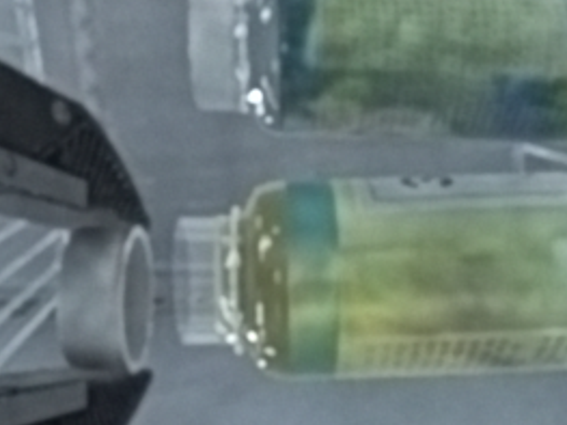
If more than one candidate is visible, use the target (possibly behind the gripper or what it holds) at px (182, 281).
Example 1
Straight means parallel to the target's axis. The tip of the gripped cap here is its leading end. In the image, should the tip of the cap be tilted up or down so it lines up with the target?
up

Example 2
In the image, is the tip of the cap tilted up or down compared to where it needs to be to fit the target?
down

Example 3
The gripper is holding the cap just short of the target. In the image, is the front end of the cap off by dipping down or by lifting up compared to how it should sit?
down

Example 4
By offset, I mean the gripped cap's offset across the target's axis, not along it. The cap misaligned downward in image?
Yes
